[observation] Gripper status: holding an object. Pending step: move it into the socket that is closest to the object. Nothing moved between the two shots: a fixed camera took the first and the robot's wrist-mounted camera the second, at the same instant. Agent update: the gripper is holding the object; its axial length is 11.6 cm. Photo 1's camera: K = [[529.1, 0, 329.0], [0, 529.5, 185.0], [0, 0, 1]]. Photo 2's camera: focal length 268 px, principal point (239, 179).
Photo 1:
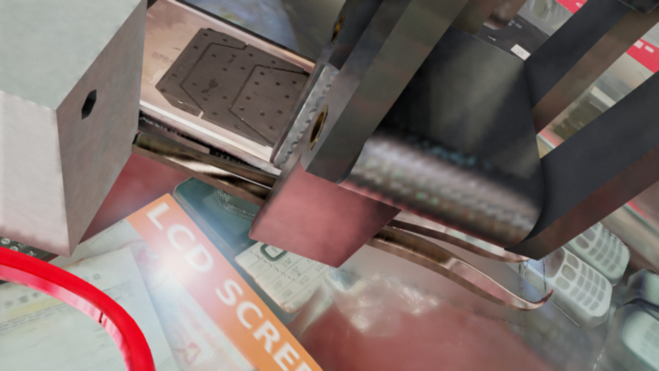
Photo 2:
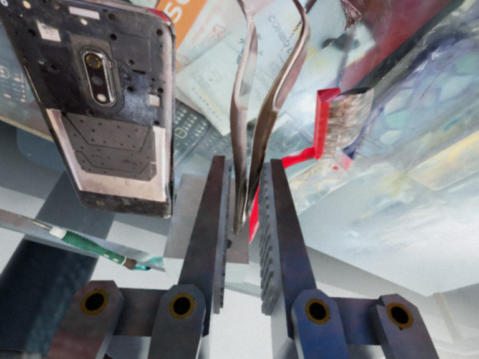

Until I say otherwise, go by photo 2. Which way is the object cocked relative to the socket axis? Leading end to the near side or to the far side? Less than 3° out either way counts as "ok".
ok
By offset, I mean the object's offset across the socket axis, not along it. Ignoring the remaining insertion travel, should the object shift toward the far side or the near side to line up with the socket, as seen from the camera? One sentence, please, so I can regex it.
It should shift toward the near side.
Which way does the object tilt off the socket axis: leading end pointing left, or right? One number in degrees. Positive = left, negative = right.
-1.0
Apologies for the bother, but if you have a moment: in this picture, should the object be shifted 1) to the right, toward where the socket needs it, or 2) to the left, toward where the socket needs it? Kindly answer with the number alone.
2
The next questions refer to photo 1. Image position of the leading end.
(134, 141)
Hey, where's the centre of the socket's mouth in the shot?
(89, 104)
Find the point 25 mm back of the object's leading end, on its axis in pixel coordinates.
(235, 176)
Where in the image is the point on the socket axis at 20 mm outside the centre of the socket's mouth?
(170, 133)
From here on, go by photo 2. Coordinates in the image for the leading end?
(236, 231)
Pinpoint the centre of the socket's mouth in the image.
(225, 243)
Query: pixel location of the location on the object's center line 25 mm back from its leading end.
(241, 205)
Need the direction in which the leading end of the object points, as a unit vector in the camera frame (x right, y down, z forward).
[-0.10, 0.66, 0.75]
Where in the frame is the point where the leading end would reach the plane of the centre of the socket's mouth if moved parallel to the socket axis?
(234, 242)
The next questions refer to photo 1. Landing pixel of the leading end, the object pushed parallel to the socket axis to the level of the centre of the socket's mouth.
(79, 121)
